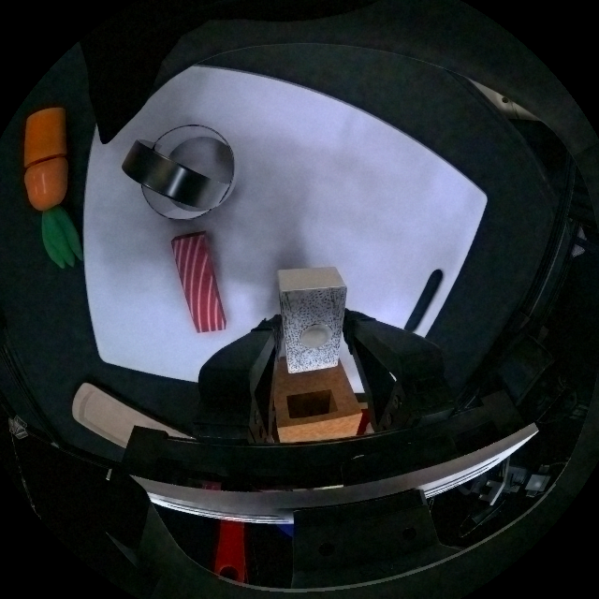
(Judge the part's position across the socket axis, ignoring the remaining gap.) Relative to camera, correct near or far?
Near

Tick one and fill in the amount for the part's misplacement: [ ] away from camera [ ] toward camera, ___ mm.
Away from camera, 19.9 mm

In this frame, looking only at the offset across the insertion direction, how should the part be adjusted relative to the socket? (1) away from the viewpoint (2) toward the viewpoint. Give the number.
2

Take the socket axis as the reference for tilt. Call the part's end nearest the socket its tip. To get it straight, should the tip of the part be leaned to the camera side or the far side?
Lean it 9.0° to the camera side.

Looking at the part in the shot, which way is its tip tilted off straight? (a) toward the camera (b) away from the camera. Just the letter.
b
